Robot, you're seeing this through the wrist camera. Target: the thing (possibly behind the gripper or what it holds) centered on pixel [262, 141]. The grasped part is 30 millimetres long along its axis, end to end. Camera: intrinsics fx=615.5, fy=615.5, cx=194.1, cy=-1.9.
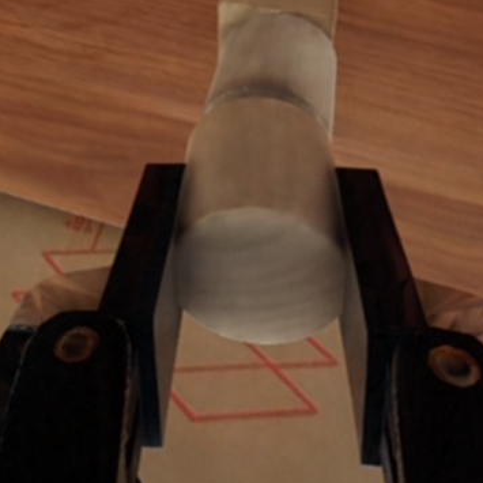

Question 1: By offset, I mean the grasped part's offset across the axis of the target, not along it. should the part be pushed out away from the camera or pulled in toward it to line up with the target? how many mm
pushed out away from the camera, 5.7 mm
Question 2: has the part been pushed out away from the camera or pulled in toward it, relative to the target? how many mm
pulled in toward the camera, 5.7 mm
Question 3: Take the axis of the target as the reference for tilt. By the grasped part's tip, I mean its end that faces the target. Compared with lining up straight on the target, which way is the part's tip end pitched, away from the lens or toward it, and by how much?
Away from the lens, 8°
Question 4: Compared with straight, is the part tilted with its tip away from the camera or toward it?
It's tilted with its tip away from the camera.
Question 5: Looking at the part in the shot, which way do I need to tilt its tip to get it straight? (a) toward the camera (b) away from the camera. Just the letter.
a
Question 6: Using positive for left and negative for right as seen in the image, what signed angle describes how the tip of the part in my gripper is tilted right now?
7°
